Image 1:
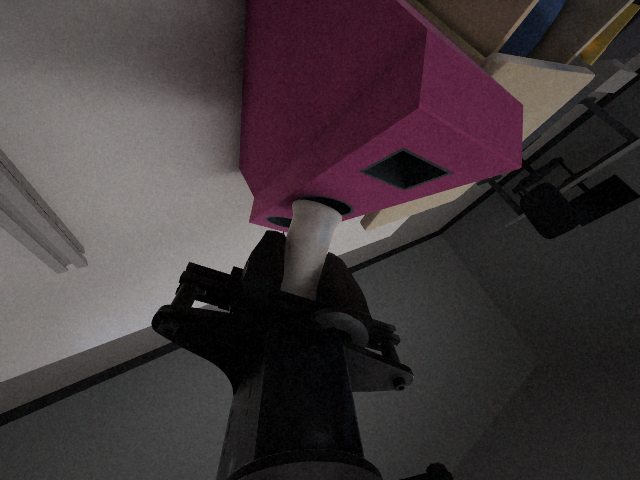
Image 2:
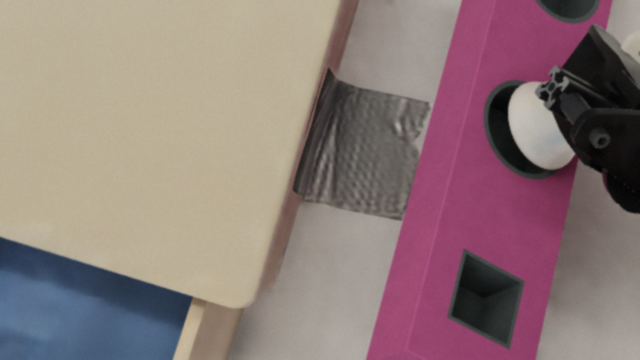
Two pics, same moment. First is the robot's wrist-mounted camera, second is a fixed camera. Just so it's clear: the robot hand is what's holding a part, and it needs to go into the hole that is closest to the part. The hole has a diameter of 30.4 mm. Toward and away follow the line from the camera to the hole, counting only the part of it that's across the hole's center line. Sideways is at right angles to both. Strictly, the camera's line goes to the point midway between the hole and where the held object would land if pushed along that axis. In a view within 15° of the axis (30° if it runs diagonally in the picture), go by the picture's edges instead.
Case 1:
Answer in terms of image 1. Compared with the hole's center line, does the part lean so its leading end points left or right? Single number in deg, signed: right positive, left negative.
7

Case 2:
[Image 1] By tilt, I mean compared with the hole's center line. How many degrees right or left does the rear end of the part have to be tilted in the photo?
7° right.

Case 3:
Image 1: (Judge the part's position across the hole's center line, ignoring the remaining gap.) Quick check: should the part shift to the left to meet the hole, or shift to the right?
It should shift to the right.

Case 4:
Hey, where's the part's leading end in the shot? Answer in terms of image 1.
[317, 210]

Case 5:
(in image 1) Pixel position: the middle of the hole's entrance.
[324, 206]

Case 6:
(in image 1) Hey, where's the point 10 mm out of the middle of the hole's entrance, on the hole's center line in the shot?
[321, 223]

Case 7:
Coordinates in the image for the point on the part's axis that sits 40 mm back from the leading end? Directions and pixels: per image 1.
[296, 277]

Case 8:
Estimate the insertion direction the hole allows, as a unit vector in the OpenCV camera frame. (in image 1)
[0.16, -0.97, 0.19]

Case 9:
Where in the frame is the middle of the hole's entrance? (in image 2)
[526, 129]

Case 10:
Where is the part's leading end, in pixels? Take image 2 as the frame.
[540, 126]

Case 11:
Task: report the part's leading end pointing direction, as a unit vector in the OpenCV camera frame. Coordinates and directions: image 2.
[-0.61, 0.29, 0.74]

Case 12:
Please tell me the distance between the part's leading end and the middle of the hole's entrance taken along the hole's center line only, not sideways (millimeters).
2.8 mm

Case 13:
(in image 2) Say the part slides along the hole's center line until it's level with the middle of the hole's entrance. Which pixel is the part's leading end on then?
[534, 129]

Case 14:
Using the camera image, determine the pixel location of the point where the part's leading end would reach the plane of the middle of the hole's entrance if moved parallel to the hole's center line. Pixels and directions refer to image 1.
[318, 205]
